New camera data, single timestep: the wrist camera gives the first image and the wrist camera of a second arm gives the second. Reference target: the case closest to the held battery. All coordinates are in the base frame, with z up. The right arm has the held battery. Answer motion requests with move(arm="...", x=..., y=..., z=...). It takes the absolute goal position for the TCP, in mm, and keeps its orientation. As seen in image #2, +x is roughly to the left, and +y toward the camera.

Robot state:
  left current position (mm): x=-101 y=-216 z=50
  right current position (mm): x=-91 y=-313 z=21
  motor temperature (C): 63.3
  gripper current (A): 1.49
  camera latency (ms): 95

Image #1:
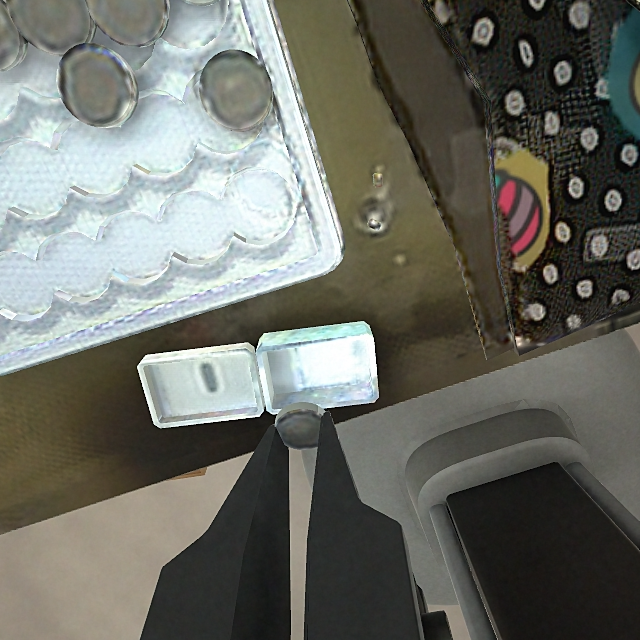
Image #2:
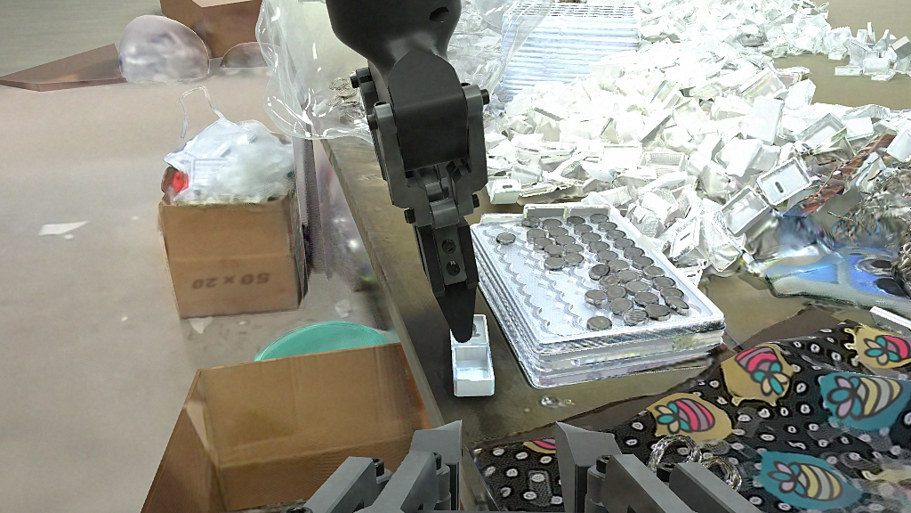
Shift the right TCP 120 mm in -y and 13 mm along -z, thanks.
move(arm="right", x=-91, y=-433, z=8)
